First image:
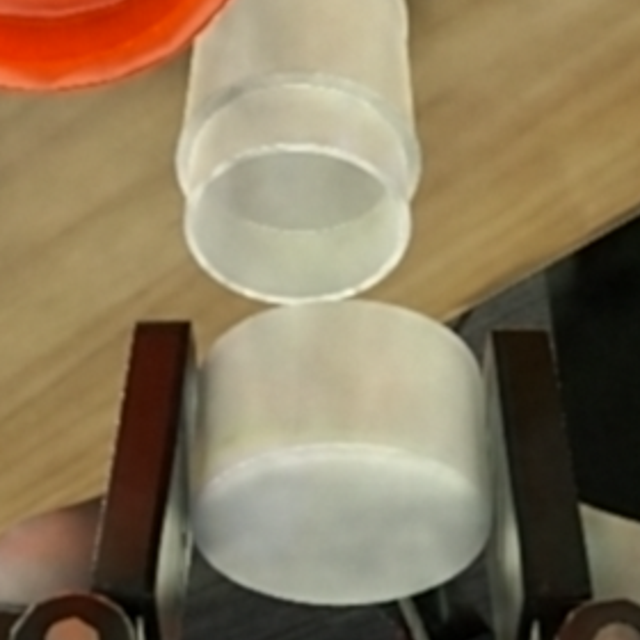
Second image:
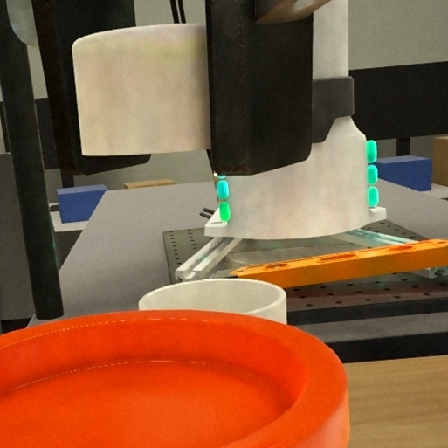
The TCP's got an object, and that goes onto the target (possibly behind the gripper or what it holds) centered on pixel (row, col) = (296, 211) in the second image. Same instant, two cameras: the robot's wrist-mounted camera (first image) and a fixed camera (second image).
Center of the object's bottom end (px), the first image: (339, 390)
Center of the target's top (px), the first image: (296, 230)
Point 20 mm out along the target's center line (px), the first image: (292, 347)
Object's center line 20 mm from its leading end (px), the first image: (340, 539)
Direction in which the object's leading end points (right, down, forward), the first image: [-0.03, -0.70, 0.71]
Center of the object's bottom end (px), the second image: (168, 149)
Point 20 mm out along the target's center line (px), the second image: (205, 196)
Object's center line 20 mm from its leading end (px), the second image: (161, 34)
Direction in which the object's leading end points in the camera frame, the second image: [0.07, 0.95, 0.31]
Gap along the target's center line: 29 mm
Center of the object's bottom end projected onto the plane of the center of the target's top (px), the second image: (180, 296)
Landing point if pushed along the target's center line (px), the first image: (339, 212)

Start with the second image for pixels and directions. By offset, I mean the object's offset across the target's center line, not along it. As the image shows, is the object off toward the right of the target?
No

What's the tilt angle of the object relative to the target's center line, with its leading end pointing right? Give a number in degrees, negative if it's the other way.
-0.7

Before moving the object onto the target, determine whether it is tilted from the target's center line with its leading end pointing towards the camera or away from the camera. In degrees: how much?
Towards, 1.2 deg

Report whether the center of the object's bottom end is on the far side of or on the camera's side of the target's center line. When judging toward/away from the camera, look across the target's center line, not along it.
Far side

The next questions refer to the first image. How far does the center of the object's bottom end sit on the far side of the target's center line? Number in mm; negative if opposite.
-3

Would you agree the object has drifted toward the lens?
Yes
